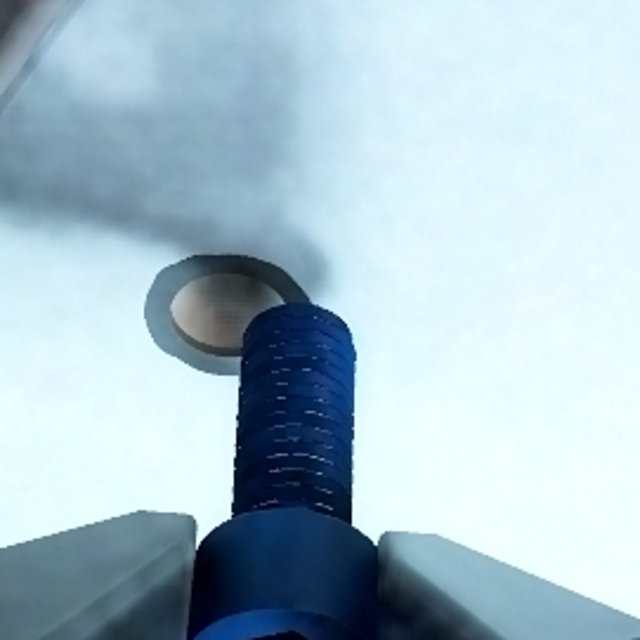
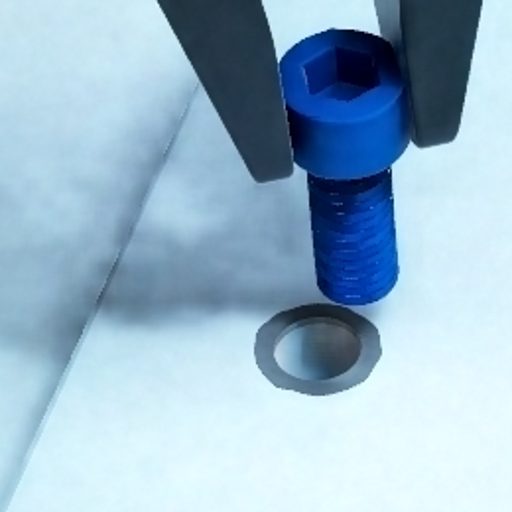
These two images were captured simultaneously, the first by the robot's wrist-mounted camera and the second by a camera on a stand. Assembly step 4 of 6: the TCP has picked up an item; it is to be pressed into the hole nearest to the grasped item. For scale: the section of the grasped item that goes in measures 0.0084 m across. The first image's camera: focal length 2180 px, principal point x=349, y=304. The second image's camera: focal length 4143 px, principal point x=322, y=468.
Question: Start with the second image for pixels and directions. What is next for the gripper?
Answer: Swing the item's back end 3° further from the camera, pivoting on its leading end. Move the item 5 mm to the left and 4 mm nearer to the camera. Then guide it straight in.
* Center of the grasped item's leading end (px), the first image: x=299, y=341
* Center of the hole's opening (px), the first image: x=228, y=316
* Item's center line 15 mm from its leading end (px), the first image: x=291, y=506
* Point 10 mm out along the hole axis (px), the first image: x=222, y=414
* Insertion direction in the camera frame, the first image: [0.01, -0.70, 0.71]
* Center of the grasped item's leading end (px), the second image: x=358, y=279
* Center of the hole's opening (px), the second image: x=317, y=348
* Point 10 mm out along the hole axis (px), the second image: x=311, y=278
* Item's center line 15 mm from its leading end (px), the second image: x=349, y=175
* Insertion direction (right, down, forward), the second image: [0.06, 0.67, 0.74]
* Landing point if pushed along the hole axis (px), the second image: x=360, y=316
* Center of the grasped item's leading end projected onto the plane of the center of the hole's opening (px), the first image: x=301, y=290
